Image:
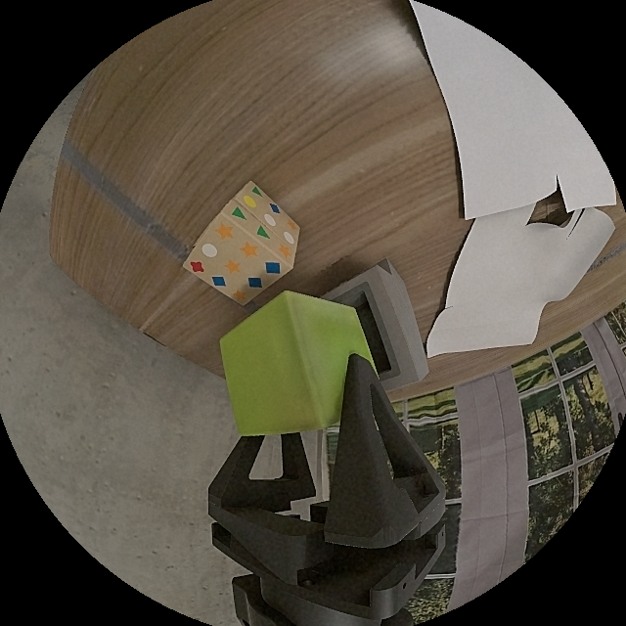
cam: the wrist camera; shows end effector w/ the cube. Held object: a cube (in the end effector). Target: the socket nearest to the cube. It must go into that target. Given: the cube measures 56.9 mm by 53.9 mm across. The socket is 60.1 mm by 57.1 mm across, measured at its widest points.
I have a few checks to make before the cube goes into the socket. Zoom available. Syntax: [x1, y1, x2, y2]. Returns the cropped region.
[210, 250, 430, 470]
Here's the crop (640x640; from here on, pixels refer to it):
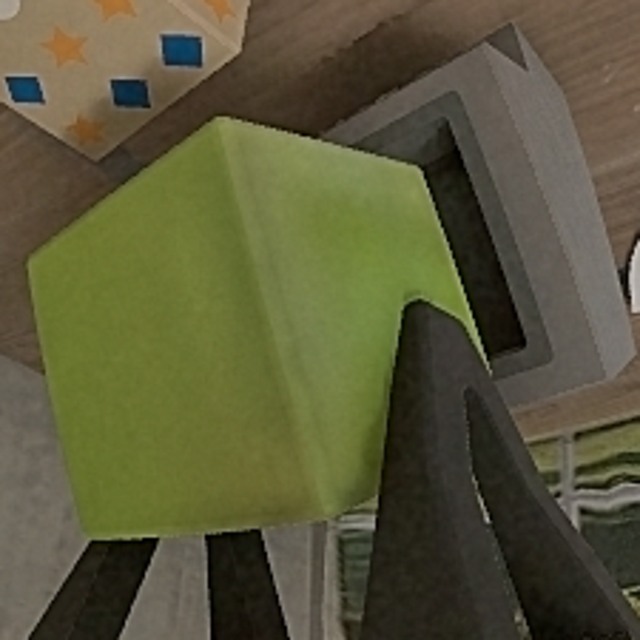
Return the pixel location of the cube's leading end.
[351, 335]
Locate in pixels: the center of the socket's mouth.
[381, 272]
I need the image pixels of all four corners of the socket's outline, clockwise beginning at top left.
[263, 211], [445, 114], [529, 347], [320, 409]
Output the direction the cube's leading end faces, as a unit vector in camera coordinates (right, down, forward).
[0.62, 0.10, 0.78]
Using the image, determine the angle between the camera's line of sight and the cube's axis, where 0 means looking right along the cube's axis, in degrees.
34.3°
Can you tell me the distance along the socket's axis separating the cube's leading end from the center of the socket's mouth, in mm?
22.5 mm
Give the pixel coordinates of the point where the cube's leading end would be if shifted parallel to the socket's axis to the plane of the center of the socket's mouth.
[402, 324]
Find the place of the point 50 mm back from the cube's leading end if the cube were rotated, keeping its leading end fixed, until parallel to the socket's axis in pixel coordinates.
[172, 368]
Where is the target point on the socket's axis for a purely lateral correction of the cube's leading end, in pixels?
[328, 276]
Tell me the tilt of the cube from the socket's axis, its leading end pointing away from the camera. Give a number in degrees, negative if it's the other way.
-0.4
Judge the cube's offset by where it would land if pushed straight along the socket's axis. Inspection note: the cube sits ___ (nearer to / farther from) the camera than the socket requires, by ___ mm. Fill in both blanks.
Nearer to, 3.9 mm
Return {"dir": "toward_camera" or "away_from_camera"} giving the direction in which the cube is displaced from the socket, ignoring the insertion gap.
{"dir": "toward_camera"}
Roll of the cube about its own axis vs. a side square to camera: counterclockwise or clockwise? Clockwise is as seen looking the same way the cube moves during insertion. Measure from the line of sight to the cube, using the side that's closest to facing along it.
Counterclockwise
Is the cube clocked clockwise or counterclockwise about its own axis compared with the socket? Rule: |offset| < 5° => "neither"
neither
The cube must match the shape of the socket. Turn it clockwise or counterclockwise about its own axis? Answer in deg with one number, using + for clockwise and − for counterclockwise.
1.2
